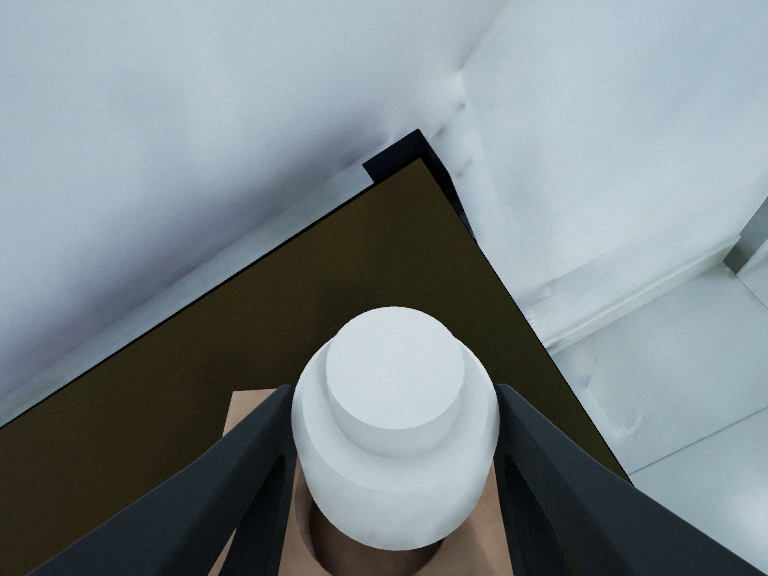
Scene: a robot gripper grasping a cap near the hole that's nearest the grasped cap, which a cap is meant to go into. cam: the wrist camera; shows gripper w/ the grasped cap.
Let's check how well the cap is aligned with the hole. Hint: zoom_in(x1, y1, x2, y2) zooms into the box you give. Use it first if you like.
zoom_in(170, 176, 570, 576)
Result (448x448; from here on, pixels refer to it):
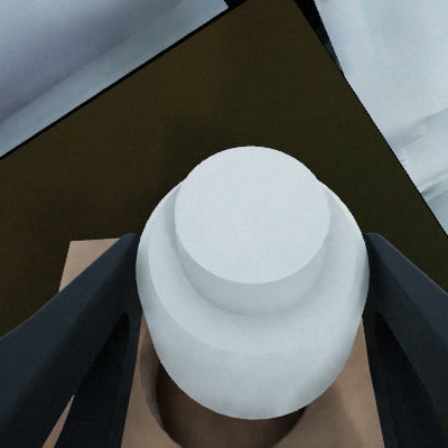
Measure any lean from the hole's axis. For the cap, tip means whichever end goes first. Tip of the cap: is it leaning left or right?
Left.
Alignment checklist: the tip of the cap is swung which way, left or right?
left
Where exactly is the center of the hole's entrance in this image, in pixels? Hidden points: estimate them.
x=228, y=348
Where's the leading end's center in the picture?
x=251, y=296
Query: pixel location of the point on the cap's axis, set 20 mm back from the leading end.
x=250, y=248
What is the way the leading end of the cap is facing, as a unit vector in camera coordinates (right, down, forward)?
[0.03, 0.69, 0.72]
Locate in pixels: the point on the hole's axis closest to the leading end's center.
x=214, y=297
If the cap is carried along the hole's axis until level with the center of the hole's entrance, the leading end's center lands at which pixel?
x=259, y=347
